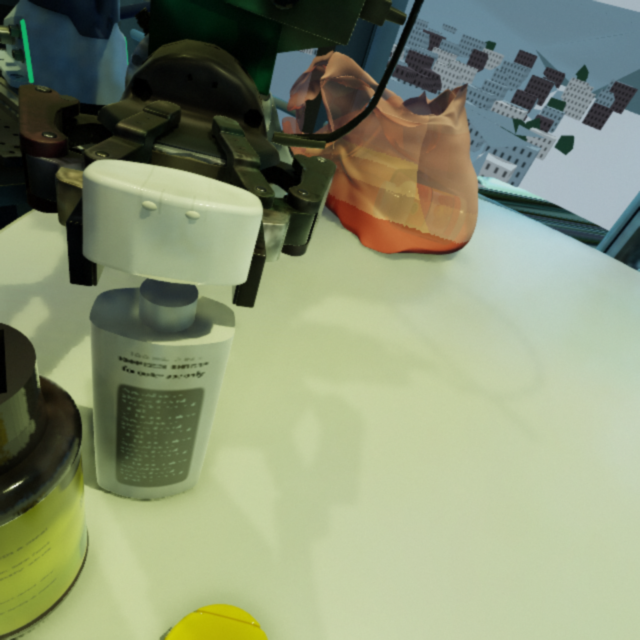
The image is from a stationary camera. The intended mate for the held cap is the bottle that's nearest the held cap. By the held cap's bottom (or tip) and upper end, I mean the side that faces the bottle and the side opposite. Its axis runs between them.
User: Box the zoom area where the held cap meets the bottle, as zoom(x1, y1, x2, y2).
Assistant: zoom(0, 110, 280, 390)
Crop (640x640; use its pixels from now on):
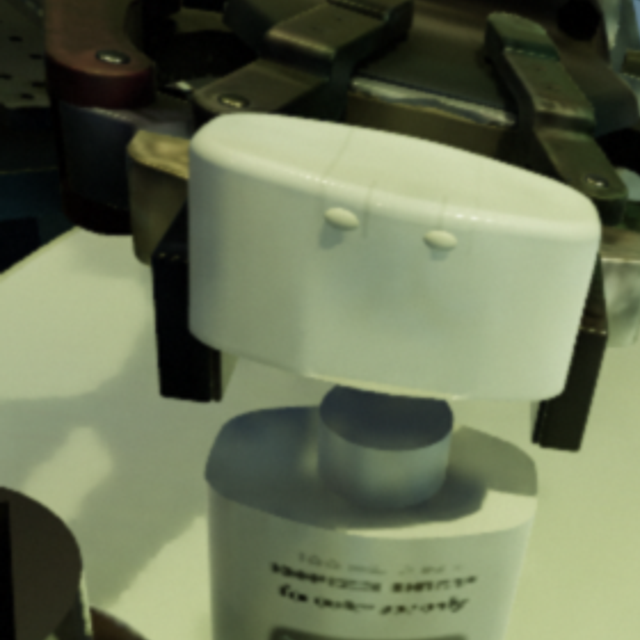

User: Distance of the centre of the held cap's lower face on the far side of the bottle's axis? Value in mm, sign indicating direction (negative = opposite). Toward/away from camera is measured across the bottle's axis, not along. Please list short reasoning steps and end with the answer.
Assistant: Bottom at (390, 342), bottle at (388, 411)
Gap along the axis ≈ 13.3 mm
Pushed straight on, it lands at (382, 422)
Its miss has a component of 11.3 px to the near side
Scale that way ≈ 4.29 px/mm
Offset = 11.3 / 4.29 = 2.6 mm
Answer: -2.6

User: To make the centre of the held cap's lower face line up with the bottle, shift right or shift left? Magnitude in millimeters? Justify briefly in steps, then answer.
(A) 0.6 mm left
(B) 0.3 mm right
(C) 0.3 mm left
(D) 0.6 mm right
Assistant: Bottom at (390, 342), bottle at (388, 411)
Gap along the axis ≈ 13.3 mm
Pushed straight on, it lands at (382, 422)
Its miss has a component of 4.8 px left
Scale that way ≈ 7.55 px/mm
Offset = 4.8 / 7.55 = 0.6 mm
Answer: D

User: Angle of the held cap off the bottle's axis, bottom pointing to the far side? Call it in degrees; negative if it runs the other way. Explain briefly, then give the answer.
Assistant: If it were straight, the held cap would be seen about 57° from end-on
It's seen about 65° from end-on
Its upper end leans 65 - 57 = 8° to the far side, so its bottom points to the near side
Answer: -8
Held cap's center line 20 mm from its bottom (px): (409, 193)
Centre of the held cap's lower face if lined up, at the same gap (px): (396, 332)
